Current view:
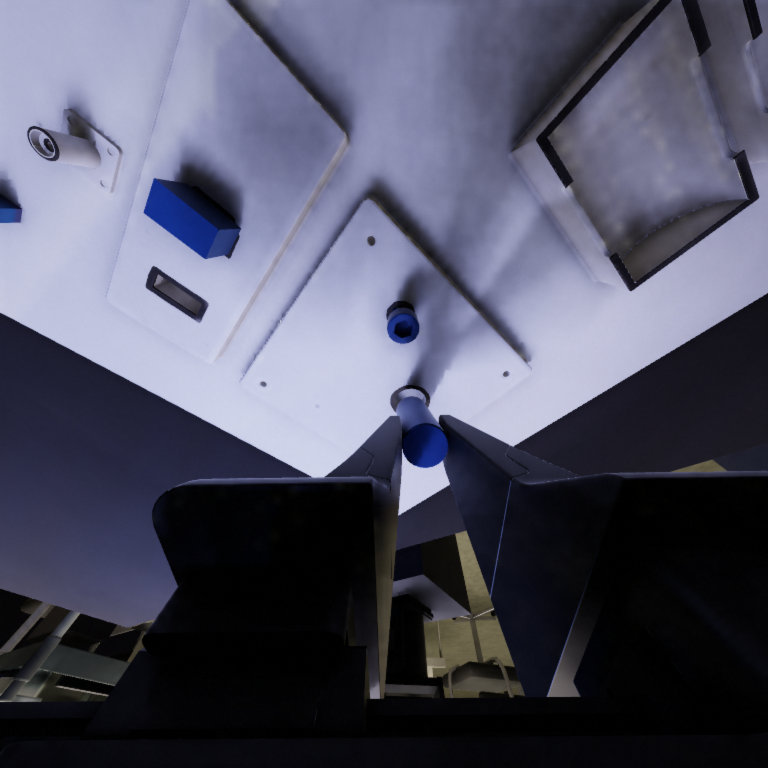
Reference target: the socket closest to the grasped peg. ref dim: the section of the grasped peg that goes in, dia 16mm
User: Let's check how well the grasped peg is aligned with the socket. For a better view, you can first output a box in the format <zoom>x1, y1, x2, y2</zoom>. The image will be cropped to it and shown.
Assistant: <zoom>310, 340, 510, 540</zoom>
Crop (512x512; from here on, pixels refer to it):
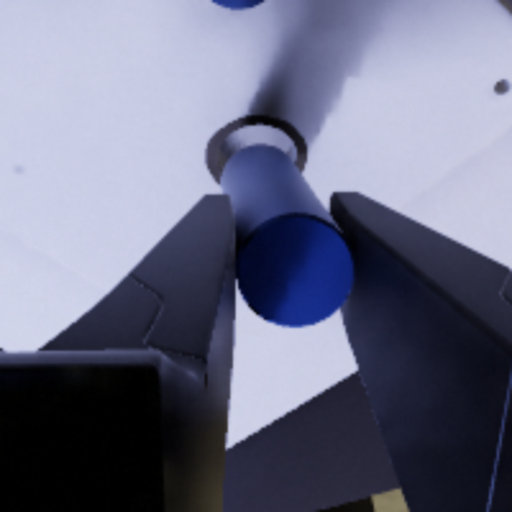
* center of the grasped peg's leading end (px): (259, 181)
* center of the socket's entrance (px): (257, 157)
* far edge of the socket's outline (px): (260, 188)
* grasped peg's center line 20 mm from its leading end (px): (270, 209)
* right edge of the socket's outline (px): (297, 154)
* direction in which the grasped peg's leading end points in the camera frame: [0.01, -0.14, 0.99]
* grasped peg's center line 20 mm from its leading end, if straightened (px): (266, 251)
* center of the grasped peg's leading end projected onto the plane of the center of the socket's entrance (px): (257, 158)
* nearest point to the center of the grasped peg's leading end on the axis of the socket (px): (259, 181)
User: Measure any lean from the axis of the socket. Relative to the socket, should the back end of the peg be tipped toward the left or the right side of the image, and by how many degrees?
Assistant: Toward the left side, 4 degrees
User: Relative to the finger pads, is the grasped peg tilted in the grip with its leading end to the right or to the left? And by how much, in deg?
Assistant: 0°
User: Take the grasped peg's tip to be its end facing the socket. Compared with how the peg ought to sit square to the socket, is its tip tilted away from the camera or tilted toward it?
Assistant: Away from the camera
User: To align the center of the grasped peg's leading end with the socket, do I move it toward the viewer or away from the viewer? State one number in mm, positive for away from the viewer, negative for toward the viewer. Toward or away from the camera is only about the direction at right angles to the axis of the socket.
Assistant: -0.2
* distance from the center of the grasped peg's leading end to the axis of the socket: 0.2 mm
